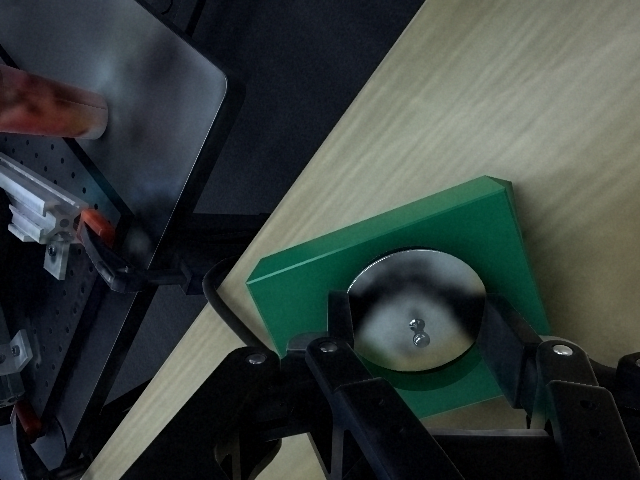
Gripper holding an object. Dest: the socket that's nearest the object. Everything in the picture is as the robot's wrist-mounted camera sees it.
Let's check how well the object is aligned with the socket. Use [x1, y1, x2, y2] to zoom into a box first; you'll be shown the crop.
[270, 100, 630, 460]
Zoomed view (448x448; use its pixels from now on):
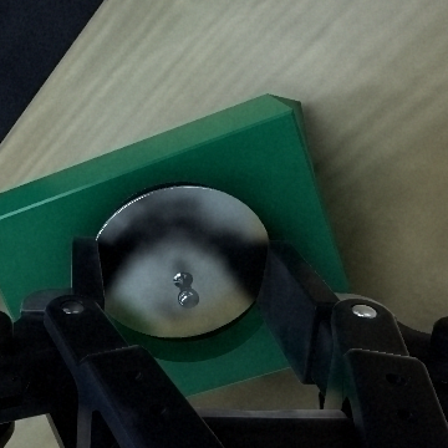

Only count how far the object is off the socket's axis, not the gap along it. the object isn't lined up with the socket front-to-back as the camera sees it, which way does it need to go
back, away from the camera

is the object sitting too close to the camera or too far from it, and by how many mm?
too close to the camera, 13.2 mm

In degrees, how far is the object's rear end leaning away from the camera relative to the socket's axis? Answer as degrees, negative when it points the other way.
+10.9

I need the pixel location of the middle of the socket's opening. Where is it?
(185, 284)

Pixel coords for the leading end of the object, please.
(175, 251)

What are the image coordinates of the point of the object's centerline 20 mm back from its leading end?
(187, 294)

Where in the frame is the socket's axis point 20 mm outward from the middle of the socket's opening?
(193, 317)

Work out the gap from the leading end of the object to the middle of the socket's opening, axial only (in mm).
4.8 mm

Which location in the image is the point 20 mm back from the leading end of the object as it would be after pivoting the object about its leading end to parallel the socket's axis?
(182, 282)

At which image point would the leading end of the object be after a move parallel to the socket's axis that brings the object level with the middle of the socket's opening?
(173, 245)
